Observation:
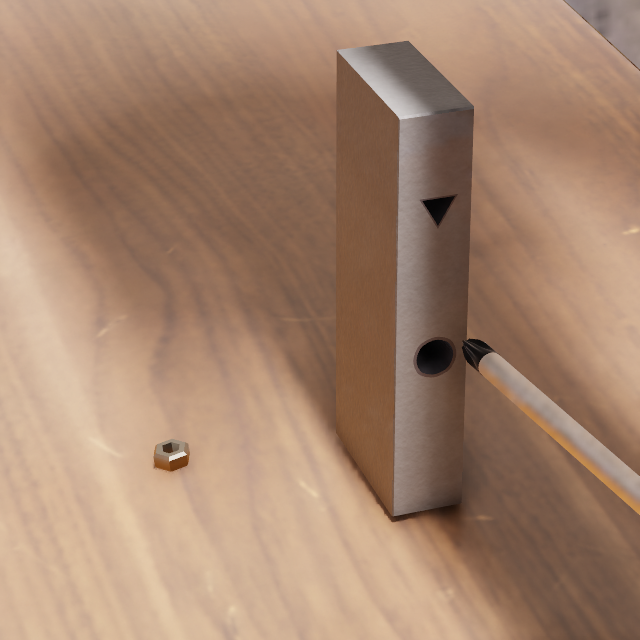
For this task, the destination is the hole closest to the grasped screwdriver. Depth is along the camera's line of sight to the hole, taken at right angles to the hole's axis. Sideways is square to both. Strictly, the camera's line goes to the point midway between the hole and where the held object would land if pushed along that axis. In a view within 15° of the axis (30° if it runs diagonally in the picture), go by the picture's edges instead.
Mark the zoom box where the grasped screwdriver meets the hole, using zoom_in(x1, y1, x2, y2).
zoom_in(370, 260, 560, 450)
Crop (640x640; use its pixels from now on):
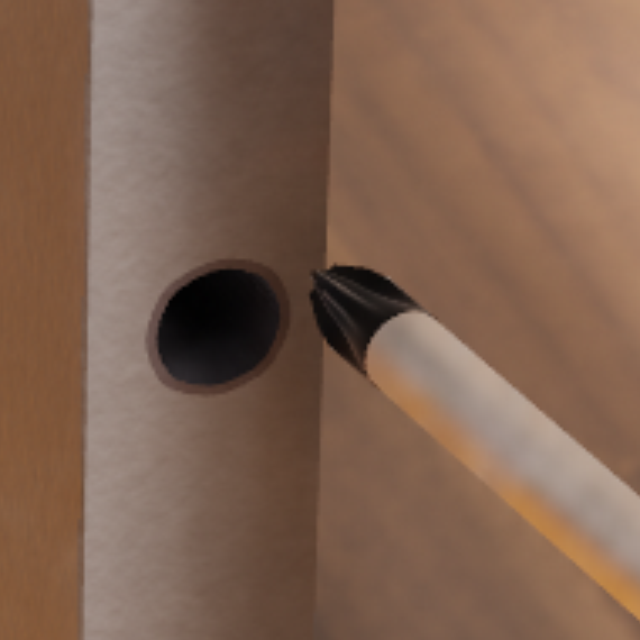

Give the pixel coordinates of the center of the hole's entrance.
[218, 327]

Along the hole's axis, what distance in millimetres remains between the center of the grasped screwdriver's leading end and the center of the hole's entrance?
10 mm

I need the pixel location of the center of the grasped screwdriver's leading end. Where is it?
[323, 280]

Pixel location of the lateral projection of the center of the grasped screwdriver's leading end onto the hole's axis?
[269, 393]

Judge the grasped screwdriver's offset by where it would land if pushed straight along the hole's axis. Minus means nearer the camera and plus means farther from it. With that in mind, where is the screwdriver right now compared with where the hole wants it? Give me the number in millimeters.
-5 mm

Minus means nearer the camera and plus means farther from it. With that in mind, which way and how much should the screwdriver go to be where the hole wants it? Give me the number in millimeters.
+5 mm

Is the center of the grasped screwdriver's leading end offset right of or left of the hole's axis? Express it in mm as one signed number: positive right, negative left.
8

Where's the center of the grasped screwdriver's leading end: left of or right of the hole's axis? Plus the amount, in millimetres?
Right, 8 mm

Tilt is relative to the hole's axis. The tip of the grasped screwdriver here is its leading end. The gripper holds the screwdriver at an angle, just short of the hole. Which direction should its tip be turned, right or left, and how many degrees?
Right, 6 degrees

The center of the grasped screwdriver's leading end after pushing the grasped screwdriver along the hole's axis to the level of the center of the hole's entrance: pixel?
[271, 216]
